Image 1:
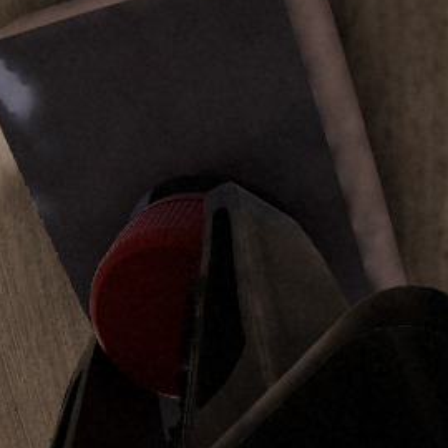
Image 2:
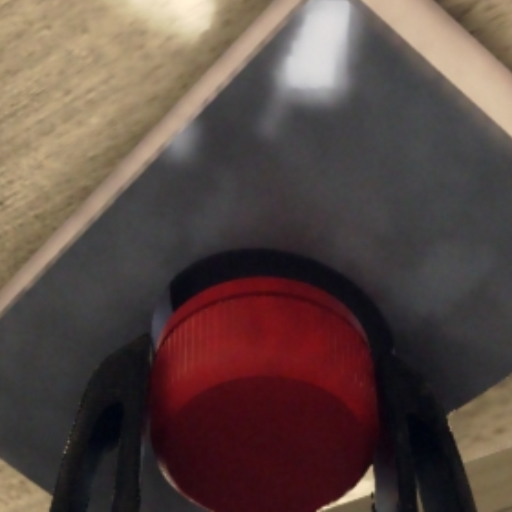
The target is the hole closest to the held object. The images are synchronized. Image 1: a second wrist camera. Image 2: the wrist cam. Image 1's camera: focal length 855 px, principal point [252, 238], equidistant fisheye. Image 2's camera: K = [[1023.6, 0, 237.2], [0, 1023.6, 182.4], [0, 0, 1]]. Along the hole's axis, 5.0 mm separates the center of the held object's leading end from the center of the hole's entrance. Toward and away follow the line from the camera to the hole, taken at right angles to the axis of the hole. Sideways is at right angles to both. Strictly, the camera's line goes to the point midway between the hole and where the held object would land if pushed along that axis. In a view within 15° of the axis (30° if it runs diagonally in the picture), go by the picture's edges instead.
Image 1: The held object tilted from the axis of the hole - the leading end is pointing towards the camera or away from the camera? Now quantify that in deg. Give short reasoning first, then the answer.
If it were straight, the held object would be seen about 40° from end-on
It's seen about 29° from end-on
Its back end leans 40 - 29 = 11° towards the camera, so its leading end points away from the camera
Answer: Away, 11°
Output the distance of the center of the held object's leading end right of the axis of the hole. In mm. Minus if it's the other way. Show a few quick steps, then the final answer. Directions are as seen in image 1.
Leading end at [202, 277], hole at [221, 266]
Gap along the axis ≈ 5.0 mm
Pushed straight in, it lands at [211, 262]
Its miss has a component of 10.4 px left
Scale that way ≈ 5.74 px/mm
Offset = 10.4 / 5.74 = 1.8 mm
Answer: -1.8
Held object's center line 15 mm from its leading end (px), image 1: [179, 318]
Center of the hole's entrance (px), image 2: [271, 350]
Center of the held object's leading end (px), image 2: [262, 363]
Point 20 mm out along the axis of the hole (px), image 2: [243, 448]
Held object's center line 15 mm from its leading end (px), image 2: [264, 440]
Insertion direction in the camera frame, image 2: [0.21, -0.51, 0.84]
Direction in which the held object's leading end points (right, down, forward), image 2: [0.01, -0.52, 0.85]
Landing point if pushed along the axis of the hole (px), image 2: [269, 340]
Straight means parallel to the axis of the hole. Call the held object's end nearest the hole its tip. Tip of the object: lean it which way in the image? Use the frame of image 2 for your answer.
Right
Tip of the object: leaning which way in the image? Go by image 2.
Left
